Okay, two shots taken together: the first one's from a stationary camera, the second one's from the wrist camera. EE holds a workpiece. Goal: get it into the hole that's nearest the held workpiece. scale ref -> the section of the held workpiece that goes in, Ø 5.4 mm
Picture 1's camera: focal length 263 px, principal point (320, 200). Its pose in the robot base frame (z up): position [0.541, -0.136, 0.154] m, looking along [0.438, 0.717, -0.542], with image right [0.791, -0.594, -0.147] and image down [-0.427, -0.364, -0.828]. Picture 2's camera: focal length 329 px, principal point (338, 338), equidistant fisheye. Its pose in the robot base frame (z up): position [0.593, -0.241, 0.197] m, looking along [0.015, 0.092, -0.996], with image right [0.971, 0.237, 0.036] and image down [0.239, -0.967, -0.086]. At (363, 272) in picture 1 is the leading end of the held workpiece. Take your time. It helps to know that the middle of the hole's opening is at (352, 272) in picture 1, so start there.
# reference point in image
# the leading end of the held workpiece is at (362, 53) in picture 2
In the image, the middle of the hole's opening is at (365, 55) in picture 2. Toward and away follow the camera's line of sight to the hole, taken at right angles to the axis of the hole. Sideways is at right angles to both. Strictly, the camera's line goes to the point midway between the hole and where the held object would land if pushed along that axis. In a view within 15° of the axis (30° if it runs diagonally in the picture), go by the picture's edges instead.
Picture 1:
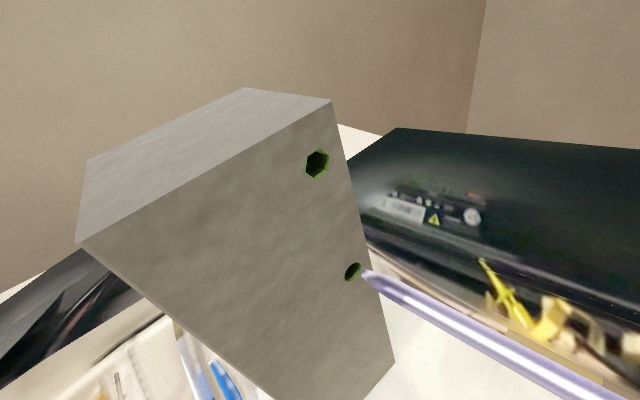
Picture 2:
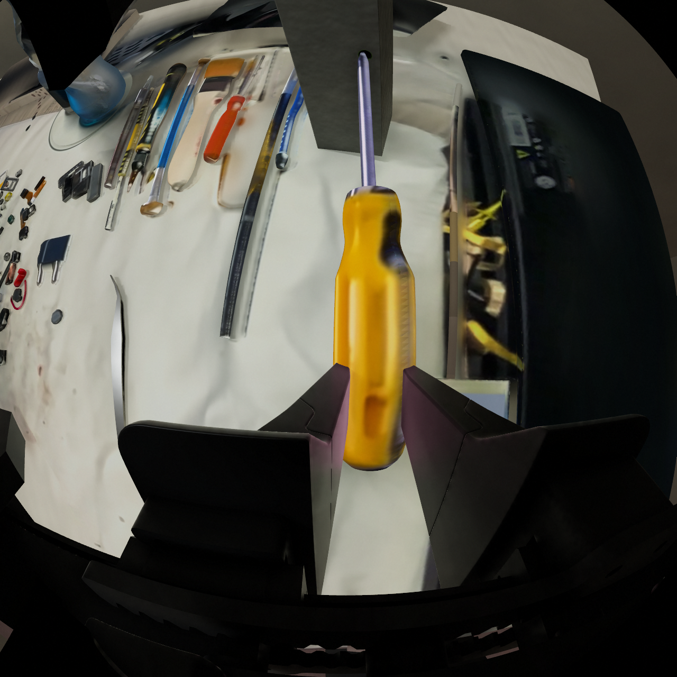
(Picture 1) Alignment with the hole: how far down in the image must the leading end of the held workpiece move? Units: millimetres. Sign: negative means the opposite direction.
1.7
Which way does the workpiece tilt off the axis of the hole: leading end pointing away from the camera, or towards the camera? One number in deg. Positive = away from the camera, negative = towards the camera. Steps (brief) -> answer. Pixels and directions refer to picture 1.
If it were straight, the workpiece would be seen about 60° from end-on
It's seen about 72° from end-on
Its tail end leans 72 - 60 = 12° away from the camera, so its leading end points towards the camera
So: -12
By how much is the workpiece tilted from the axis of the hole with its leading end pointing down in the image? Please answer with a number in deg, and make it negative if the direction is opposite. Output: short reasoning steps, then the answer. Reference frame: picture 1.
Leading end at (363, 272)
30 mm back along its center line: (484, 339)
If it were straight, that would be at (473, 359)
The difference has a component of 24.5 px up in the image
At about 4.94 px/mm, that's 24.5 / 4.94 = 5.0 mm
Its tail end leans asin(5.0 / 30) = 10° that way, so its leading end points down in the image
So: 10
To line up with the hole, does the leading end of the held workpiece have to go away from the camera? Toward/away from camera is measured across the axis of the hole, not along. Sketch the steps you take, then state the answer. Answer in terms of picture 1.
Picture 1: leading end at (363, 272), hole at (352, 272)
Picture 2: leading end at (362, 53), hole at (365, 55)
Let g be the gap along the axis, d the offset away from picture 1's camera, and s the offset downward in picture 1
s ≈ -1.7 mm
In picture 1 it looks 2.3 mm out along the axis: 0.85 g + 0.52 d + 0.01 s = 2.3
In picture 2 it looks -1.4 mm across the axis (right is positive): 0.63 d - 0.78 s = -1.4
Solving: g = 5.4 mm, d = -4.3 mm
So: yes
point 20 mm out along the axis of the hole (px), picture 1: (408, 317)
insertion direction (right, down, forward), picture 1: [-0.59, -0.36, 0.72]
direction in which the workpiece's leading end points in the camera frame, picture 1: [-0.77, -0.32, 0.55]
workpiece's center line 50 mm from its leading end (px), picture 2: (366, 129)
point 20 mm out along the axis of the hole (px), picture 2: (356, 77)
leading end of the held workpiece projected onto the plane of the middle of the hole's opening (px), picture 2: (364, 48)
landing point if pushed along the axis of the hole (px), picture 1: (350, 262)
